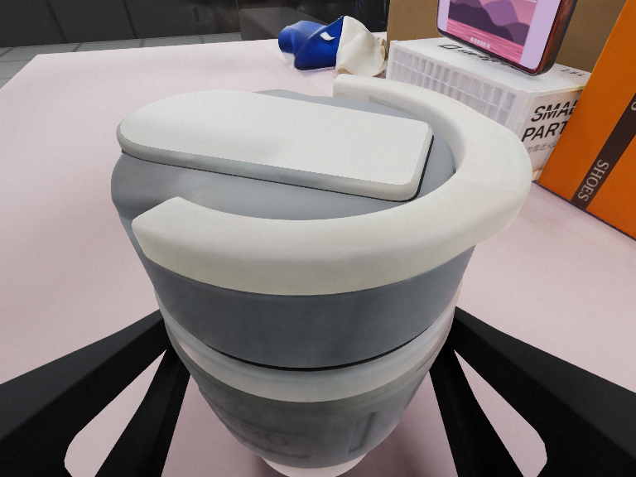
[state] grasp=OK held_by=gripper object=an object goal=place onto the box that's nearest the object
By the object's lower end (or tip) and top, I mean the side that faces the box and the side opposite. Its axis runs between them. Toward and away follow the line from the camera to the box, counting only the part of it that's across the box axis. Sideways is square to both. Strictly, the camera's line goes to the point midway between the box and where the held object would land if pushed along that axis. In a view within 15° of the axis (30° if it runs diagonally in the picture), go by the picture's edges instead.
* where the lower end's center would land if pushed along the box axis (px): [479, 59]
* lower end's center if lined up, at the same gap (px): [485, 49]

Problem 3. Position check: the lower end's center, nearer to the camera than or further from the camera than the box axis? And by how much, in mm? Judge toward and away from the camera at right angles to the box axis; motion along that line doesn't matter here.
Hard to tell from this view: probably between 16.0 mm nearer and 3.0 mm further. I'd look again from closer, or from another side.
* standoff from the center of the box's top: 6.6 mm
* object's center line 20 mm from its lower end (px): [486, 29]

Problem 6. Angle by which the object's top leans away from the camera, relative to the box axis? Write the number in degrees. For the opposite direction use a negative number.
-9

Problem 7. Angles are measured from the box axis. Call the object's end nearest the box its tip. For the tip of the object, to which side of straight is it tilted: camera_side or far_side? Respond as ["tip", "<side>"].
["tip", "far_side"]

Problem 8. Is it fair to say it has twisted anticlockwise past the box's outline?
No

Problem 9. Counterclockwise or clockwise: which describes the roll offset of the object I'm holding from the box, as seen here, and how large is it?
Clockwise, 5°.
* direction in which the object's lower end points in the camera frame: [0.16, 0.66, 0.73]
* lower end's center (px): [482, 51]
